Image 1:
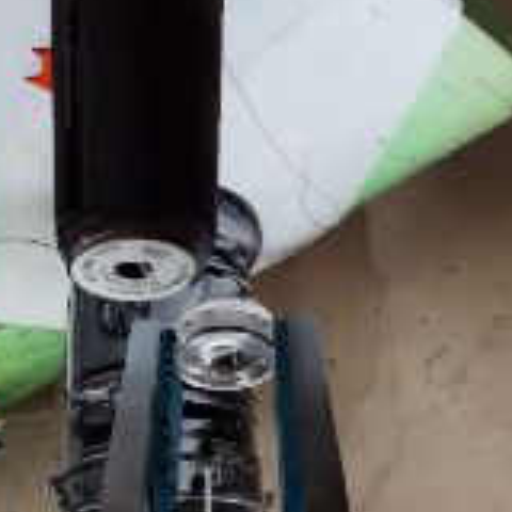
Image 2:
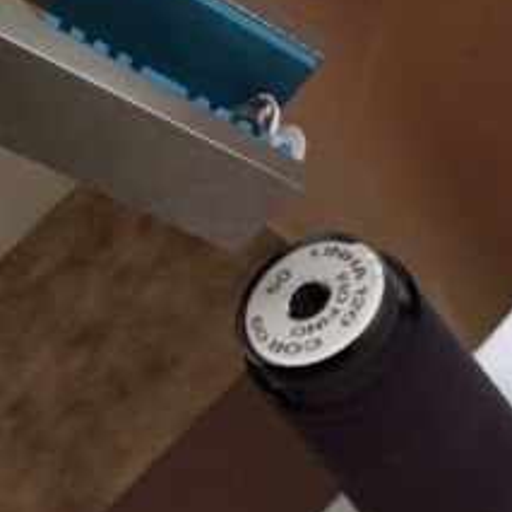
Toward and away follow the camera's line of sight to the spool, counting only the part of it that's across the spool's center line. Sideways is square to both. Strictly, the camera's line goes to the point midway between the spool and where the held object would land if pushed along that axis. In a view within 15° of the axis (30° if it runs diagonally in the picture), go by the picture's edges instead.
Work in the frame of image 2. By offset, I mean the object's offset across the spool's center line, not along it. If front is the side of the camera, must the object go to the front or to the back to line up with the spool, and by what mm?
To the front, 18.0 mm.
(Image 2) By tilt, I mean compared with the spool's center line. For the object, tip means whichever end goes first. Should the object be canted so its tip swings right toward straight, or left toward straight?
Left
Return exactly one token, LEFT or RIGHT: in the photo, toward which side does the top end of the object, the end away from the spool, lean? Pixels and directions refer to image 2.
LEFT
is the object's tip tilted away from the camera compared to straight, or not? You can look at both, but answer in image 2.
no
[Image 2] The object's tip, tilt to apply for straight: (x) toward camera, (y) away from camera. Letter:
y
